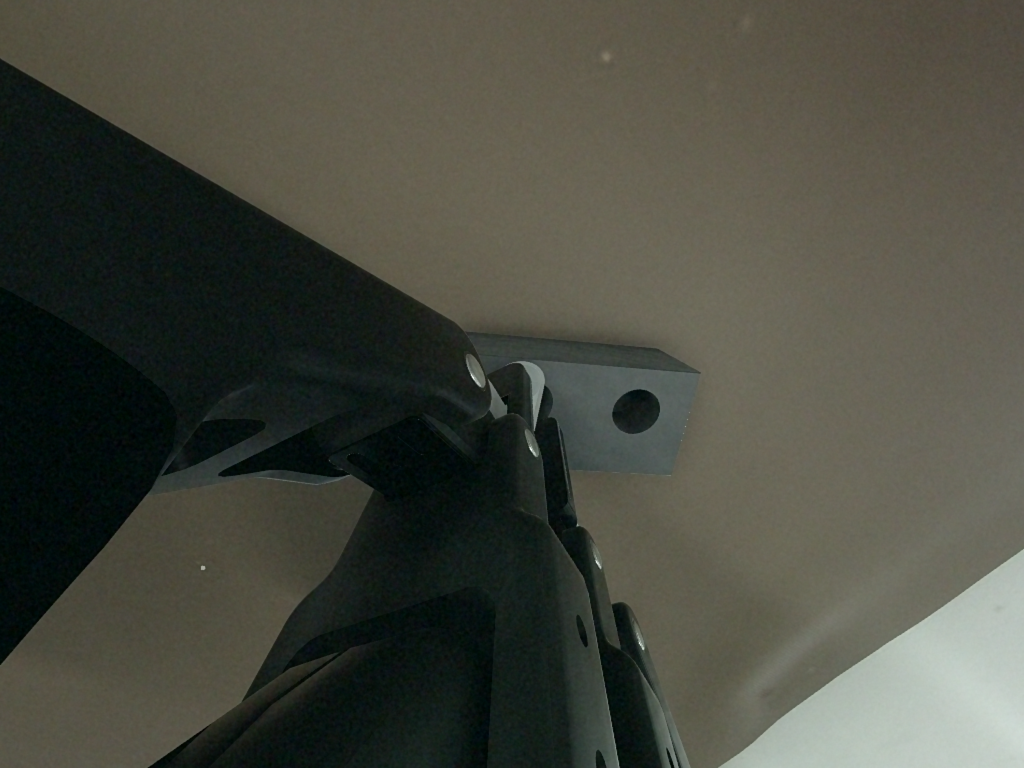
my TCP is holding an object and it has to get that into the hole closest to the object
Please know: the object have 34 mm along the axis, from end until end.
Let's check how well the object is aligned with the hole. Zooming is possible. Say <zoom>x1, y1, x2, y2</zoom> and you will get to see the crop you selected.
<zoom>450, 290, 640, 480</zoom>
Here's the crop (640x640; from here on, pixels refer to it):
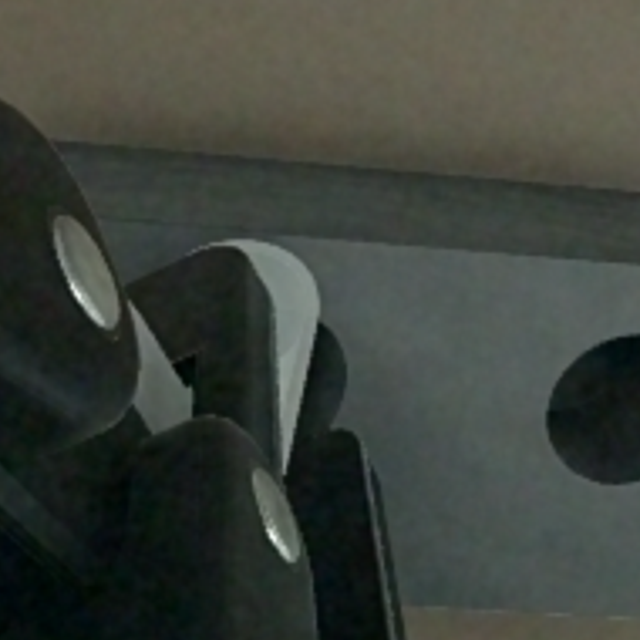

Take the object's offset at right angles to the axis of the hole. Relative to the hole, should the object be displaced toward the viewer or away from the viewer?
Away from the viewer

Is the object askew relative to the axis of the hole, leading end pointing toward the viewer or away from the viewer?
Toward

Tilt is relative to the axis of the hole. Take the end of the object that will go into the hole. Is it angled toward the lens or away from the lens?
Toward the lens

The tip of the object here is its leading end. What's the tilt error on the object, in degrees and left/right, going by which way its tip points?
15° right

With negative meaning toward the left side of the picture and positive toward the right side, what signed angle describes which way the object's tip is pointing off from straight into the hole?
+15°

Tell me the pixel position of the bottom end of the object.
[242, 308]

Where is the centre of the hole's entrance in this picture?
[265, 385]

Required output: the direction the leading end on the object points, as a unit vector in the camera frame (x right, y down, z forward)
[0.16, -0.48, 0.86]

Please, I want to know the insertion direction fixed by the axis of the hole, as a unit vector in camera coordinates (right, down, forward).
[-0.06, -0.33, 0.94]

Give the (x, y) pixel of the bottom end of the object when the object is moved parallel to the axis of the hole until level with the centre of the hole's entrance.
[239, 297]

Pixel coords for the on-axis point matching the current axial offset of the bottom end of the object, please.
[269, 398]
